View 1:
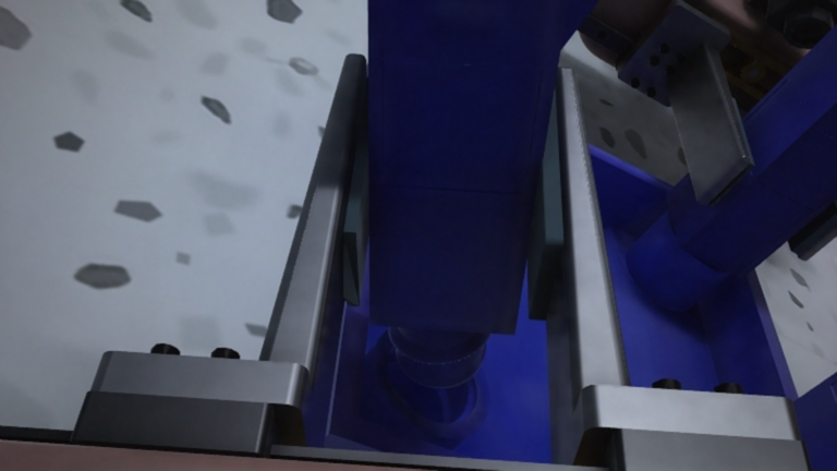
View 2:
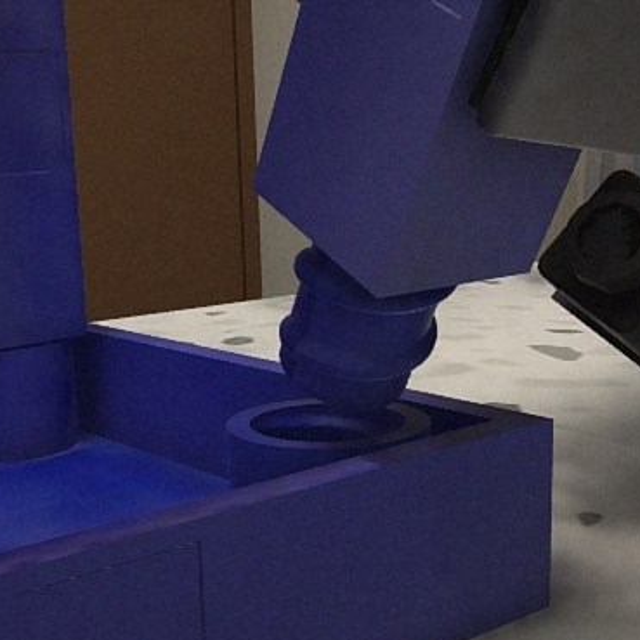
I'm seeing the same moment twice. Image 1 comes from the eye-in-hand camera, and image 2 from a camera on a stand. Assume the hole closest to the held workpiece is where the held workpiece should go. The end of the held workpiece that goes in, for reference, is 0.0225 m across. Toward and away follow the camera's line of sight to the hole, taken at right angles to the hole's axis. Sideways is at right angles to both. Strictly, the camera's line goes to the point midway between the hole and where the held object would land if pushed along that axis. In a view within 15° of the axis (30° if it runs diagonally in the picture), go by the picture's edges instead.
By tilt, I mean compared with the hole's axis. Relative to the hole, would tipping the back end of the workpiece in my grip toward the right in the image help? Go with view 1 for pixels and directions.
Yes
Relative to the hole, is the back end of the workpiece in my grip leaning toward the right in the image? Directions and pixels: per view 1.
No
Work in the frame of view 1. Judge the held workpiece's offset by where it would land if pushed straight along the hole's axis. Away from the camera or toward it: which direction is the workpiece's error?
Toward the camera.
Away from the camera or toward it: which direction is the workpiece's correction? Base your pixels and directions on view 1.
Away from the camera.
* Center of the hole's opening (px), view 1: (433, 377)
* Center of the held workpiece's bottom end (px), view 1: (439, 355)
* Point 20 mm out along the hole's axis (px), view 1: (476, 331)
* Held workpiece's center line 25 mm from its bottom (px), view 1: (444, 280)
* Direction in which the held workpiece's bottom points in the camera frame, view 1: [-0.03, 0.74, 0.67]
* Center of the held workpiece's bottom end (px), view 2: (341, 372)
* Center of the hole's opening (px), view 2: (327, 421)
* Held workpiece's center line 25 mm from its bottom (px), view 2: (389, 233)
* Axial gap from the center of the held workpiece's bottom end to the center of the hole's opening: 8.5 mm
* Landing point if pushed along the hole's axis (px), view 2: (342, 424)
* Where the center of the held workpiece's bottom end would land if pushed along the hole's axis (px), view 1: (421, 374)
